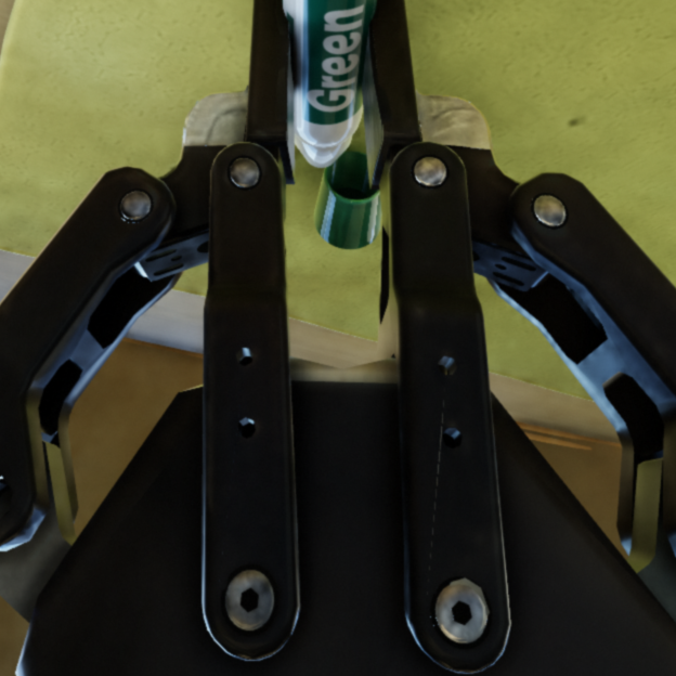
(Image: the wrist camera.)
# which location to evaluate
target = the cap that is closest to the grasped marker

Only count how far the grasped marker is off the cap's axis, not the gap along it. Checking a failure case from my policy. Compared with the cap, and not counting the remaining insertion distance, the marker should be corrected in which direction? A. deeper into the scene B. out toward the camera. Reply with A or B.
A
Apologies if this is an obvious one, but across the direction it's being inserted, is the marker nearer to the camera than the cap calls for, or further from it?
nearer
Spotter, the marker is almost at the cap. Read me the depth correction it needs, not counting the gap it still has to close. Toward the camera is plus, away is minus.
-3.0 mm
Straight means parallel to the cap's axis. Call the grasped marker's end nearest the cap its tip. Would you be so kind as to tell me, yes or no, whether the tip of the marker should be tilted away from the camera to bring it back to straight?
No
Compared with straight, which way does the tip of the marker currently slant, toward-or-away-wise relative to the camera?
Away from the camera
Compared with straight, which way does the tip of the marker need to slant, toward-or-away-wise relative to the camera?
Toward the camera
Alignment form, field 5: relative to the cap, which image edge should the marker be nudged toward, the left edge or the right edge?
Right edge
